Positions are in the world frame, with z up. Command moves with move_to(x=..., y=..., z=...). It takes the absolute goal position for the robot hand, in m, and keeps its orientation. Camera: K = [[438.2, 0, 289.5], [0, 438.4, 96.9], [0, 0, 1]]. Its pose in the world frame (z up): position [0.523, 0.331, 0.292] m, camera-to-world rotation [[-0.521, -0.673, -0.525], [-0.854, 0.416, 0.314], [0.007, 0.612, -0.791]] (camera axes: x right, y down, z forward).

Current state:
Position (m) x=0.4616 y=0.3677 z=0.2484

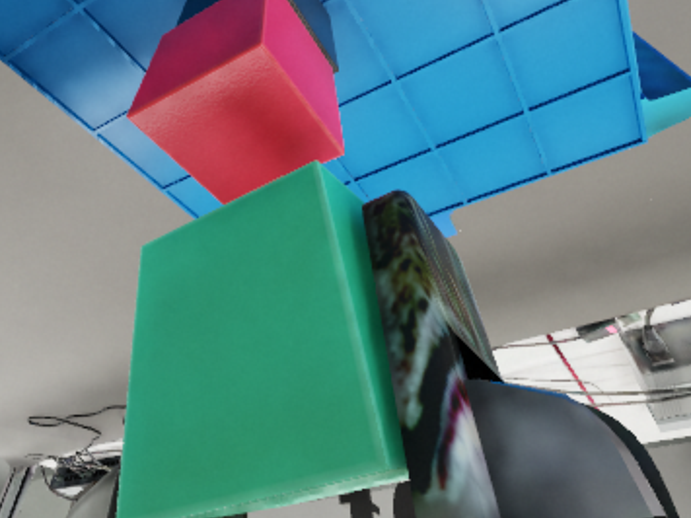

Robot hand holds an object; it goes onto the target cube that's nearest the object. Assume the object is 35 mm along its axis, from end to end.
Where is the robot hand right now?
x=0.4616 y=0.3677 z=0.2484
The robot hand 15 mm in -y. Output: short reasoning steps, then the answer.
Now at x=0.4616 y=0.3677 z=0.2484
Move by x=0.0000 y=-0.0150 z=0.0000
x: 0.4616 + 0.0000 = 0.4616
y: 0.3677 - 0.0150 = 0.3527
z: 0.2484 + 0.0000 = 0.2484
=> move_to(x=0.4616, y=0.3527, z=0.2484)
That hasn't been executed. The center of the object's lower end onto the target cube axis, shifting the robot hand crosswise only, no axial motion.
move_to(x=0.4696, y=0.3739, z=0.2484)
